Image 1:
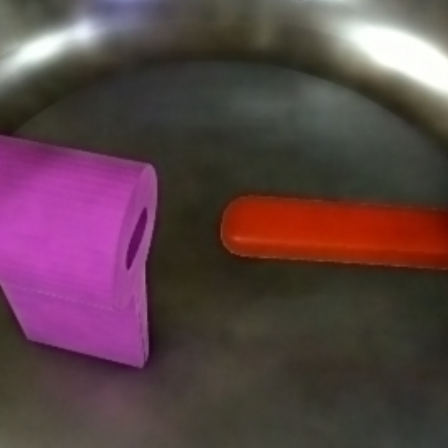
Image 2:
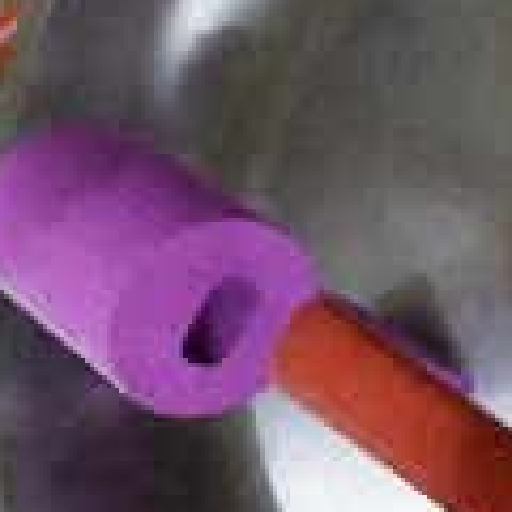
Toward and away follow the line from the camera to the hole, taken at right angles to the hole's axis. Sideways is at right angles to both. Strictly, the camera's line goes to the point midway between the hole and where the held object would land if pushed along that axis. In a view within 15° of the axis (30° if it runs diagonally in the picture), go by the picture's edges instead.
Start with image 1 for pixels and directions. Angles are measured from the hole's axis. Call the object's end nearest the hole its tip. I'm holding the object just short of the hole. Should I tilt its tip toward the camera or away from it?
Toward the camera.
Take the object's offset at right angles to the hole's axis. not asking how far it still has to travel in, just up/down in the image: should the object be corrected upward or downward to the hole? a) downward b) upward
a
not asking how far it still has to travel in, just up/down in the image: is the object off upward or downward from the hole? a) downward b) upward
b
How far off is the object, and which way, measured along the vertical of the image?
8.2 mm toward the top
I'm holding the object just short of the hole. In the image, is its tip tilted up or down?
Down
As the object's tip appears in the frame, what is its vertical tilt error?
Tip tilted down
